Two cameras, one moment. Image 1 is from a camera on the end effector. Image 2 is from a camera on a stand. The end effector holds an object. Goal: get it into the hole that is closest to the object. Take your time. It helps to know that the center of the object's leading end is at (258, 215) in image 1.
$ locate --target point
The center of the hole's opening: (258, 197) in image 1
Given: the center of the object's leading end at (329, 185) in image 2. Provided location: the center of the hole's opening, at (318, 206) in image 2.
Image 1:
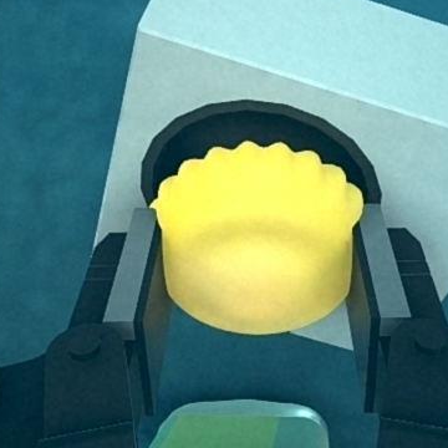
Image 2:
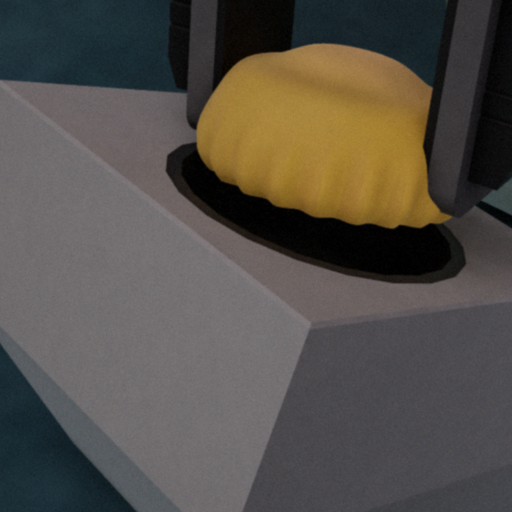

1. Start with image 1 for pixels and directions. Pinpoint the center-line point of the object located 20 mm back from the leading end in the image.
(258, 288)
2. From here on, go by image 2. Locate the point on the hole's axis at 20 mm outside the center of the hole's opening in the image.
(357, 96)
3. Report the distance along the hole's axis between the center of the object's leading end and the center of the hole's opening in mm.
4 mm
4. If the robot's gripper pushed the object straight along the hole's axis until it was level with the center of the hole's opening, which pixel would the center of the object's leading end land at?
(322, 203)
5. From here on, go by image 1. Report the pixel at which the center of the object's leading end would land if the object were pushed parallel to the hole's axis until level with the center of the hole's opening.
(260, 204)
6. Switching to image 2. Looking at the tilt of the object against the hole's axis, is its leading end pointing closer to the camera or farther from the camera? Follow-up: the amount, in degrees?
closer, 2.9°
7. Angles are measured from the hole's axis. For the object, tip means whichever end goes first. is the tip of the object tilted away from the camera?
no
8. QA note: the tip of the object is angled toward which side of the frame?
Right
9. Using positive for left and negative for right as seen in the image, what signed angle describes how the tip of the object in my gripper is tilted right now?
-6.9°
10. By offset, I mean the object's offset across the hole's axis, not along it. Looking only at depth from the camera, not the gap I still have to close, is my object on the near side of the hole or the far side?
It's on the far side.
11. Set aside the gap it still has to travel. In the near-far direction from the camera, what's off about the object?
It's too far from the camera.
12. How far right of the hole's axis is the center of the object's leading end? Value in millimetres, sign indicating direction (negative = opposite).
0
